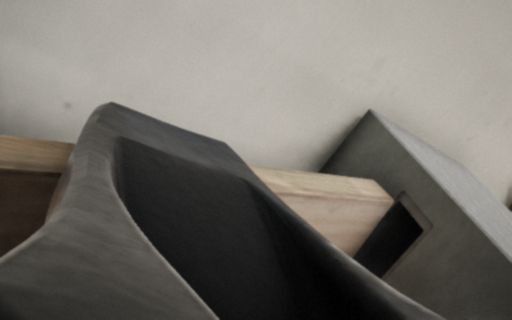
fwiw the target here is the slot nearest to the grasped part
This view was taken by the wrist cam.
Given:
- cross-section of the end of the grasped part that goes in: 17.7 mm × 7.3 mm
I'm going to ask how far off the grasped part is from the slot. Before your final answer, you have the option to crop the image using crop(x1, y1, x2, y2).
crop(230, 80, 470, 320)
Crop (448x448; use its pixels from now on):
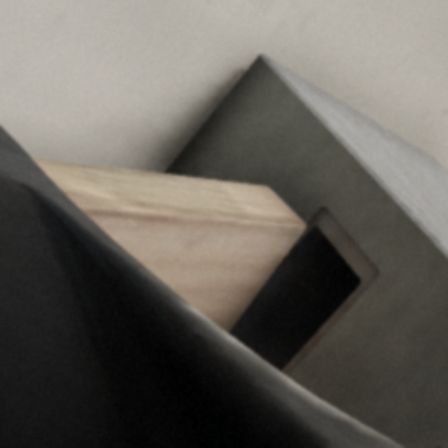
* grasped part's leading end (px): [245, 264]
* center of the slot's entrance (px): [278, 319]
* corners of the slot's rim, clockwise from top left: [315, 224], [362, 281], [240, 415], [202, 353]
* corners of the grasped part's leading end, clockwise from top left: [268, 184], [309, 225], [224, 342], [187, 300]
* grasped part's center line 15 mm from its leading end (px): [161, 261]
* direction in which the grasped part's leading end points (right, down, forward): [0.72, 0.09, 0.69]
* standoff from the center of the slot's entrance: 2 mm
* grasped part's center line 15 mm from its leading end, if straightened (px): [153, 222]
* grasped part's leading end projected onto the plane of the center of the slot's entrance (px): [257, 269]
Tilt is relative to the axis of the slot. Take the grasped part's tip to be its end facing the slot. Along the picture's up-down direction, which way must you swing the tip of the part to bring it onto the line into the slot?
Downward
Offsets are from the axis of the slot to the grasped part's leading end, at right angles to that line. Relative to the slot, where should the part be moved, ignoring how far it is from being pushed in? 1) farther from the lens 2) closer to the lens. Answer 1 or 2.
2
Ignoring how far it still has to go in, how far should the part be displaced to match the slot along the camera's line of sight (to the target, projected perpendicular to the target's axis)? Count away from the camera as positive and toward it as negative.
-6 mm
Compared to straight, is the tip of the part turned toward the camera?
No
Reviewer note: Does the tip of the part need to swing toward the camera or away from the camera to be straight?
The tip needs to swing 12° toward the camera.
